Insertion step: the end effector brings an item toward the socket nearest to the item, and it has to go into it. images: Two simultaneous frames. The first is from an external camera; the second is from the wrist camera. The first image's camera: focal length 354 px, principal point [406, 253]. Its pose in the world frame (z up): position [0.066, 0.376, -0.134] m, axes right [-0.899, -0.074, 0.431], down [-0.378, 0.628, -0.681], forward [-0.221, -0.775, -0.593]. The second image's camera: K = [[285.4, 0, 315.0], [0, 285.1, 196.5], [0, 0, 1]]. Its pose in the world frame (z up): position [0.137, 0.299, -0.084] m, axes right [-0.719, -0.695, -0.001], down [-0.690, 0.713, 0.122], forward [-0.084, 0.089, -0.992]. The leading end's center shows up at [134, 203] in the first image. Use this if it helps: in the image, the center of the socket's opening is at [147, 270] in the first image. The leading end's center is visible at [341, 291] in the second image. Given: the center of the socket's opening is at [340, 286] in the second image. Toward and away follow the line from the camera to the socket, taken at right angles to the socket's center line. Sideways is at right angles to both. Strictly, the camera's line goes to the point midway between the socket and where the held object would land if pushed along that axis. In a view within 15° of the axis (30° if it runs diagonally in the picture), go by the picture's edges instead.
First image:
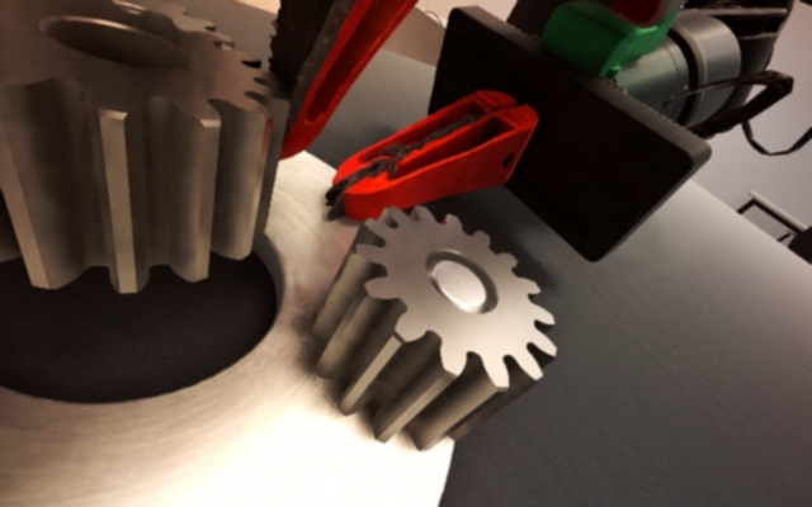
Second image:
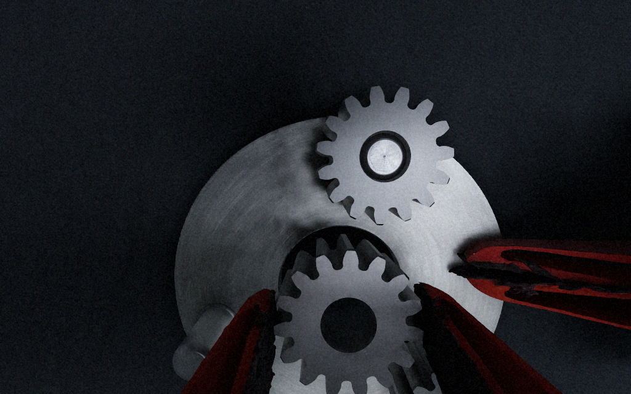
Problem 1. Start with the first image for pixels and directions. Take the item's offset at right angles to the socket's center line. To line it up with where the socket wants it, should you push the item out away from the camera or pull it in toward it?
Pull in
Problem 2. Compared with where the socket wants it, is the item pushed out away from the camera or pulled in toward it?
Pushed out
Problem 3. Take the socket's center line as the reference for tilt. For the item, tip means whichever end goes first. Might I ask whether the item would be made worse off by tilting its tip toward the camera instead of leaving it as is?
Yes
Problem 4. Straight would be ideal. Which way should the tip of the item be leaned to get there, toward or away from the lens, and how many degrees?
Away from the lens, 5°
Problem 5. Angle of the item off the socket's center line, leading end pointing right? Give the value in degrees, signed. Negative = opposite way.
2
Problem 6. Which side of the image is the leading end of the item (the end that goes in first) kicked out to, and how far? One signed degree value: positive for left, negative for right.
-2°
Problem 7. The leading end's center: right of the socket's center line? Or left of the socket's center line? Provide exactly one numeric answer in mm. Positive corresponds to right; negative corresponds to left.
-1.6
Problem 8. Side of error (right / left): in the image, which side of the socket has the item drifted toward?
Left
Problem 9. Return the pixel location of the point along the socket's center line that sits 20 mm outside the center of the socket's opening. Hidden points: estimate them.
[147, 187]
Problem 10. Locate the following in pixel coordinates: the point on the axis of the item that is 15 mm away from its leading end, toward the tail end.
[128, 119]
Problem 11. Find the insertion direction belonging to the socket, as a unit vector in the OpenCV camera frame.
[-0.43, 0.68, 0.59]
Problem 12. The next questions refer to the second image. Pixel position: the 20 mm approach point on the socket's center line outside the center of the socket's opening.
[345, 311]
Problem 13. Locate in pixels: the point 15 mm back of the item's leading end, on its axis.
[345, 308]
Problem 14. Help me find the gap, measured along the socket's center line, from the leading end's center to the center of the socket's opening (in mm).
13.3
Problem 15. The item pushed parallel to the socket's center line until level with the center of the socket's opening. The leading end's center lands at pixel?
[338, 276]
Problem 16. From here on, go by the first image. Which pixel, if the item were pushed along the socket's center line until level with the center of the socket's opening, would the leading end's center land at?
[136, 255]
